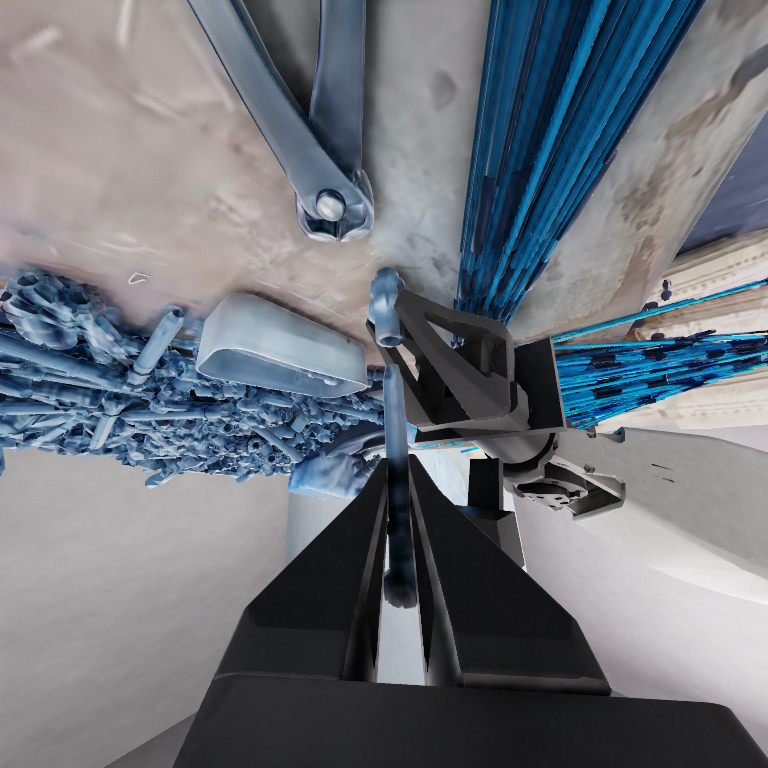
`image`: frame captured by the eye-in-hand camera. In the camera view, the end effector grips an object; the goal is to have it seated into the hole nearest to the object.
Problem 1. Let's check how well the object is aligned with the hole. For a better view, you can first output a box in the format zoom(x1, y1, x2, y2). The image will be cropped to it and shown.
zoom(310, 300, 450, 440)
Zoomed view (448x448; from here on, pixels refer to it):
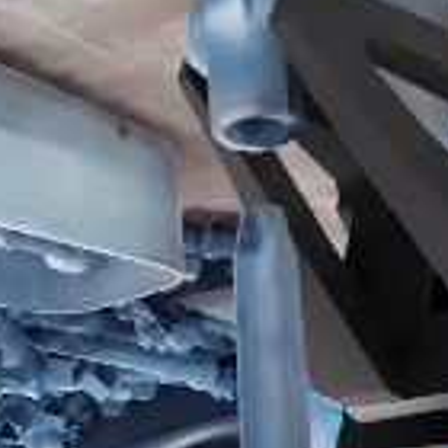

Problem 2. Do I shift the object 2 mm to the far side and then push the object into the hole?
No. That move goes the wrong way. Move the object 2 mm to the near side. Then slide it straight in.
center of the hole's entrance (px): (256, 131)
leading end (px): (261, 211)
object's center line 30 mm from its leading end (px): (273, 395)
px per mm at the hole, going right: 6.1
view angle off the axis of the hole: 63°
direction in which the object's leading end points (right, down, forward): [-0.05, -0.96, 0.29]
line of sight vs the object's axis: 69°
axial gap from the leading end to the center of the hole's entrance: 13 mm
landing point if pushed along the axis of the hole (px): (257, 138)
